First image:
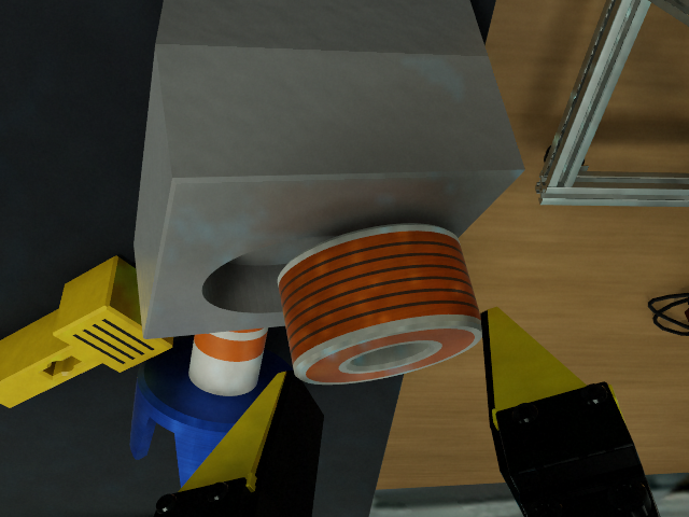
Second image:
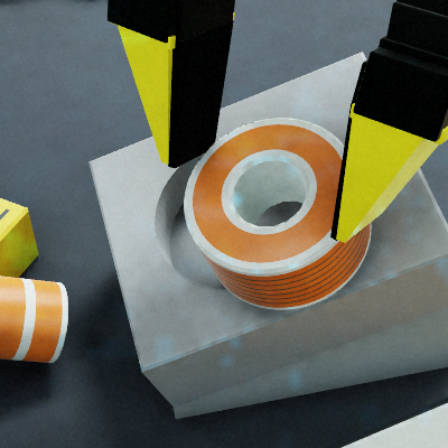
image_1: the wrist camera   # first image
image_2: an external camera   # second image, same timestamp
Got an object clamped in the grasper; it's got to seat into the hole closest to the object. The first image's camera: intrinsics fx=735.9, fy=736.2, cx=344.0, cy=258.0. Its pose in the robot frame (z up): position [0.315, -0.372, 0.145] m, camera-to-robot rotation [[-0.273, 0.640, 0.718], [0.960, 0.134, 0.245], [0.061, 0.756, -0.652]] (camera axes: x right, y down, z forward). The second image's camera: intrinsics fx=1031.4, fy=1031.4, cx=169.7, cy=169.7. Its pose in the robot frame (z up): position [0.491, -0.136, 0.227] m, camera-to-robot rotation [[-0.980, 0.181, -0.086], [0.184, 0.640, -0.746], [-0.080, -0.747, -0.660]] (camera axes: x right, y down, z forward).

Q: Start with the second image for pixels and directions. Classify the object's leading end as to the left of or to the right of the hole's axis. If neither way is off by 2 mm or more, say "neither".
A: Right
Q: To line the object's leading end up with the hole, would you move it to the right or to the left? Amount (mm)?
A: 9.5 mm left
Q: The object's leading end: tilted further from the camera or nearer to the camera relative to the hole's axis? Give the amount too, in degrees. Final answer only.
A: 1° further
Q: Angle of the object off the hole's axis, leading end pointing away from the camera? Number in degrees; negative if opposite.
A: +1
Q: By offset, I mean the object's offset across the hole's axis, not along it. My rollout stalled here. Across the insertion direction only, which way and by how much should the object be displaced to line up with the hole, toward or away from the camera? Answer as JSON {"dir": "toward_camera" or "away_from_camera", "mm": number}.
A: {"dir": "away_from_camera", "mm": 14.7}
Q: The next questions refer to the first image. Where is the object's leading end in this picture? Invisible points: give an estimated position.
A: [368, 263]
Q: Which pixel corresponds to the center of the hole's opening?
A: [300, 278]
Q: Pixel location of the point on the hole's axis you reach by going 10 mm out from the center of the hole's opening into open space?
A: [307, 316]
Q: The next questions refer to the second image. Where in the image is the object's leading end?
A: [287, 233]
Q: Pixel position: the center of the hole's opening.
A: [237, 210]
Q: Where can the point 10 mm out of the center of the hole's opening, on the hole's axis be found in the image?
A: [228, 192]
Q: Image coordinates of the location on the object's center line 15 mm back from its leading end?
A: [275, 207]
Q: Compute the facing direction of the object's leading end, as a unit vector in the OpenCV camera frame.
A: [0.30, 0.50, 0.81]
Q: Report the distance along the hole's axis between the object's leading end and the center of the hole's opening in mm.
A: 1.7 mm
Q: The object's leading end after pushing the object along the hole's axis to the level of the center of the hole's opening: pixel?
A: [289, 236]
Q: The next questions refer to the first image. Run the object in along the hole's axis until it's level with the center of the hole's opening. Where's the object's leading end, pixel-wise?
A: [366, 257]
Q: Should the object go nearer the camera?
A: No
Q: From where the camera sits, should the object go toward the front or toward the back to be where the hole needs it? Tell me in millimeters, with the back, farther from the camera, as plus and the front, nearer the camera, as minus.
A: +5.1 mm
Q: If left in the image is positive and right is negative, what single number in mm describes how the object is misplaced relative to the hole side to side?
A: -16.7 mm
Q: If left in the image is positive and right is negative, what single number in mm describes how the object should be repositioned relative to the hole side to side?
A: +16.7 mm
